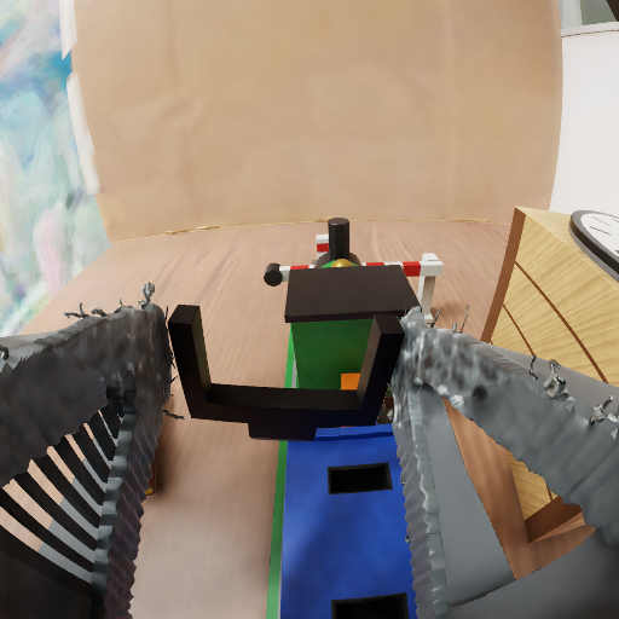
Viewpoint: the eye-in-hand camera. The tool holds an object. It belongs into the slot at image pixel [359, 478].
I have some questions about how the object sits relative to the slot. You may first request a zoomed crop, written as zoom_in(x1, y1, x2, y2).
zoom_in(140, 240, 470, 570)
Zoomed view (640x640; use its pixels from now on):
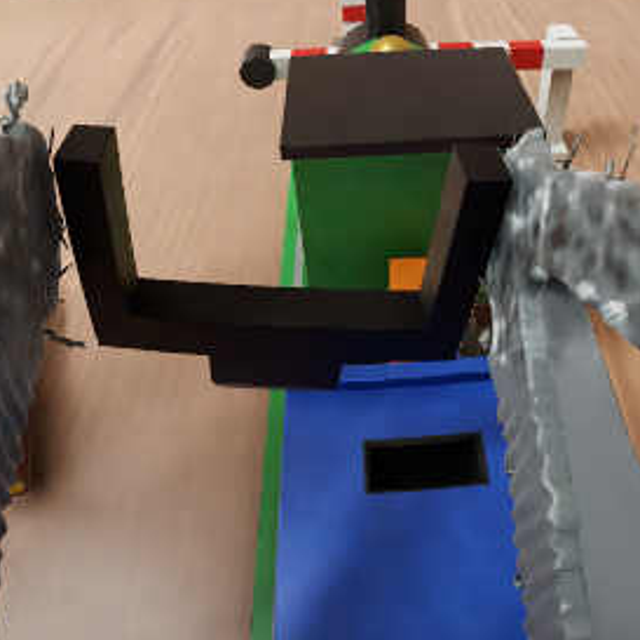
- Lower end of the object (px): (275, 374)
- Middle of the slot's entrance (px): (425, 462)
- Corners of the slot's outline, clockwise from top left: (368, 444), (476, 436), (483, 479), (370, 488)
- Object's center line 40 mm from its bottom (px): (282, 172)
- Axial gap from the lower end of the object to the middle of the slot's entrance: 29 mm
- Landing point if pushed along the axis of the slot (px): (294, 448)

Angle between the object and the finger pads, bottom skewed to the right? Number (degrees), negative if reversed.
1

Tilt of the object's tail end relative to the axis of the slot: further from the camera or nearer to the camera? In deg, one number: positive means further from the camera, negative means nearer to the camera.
4

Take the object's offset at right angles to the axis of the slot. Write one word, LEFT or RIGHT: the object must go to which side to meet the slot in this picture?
RIGHT

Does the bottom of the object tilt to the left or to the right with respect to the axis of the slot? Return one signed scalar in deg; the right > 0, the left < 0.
-8

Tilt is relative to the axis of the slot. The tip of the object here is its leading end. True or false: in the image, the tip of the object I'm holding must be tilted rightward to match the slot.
True

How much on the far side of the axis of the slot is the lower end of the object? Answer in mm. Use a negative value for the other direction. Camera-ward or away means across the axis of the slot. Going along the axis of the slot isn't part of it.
5
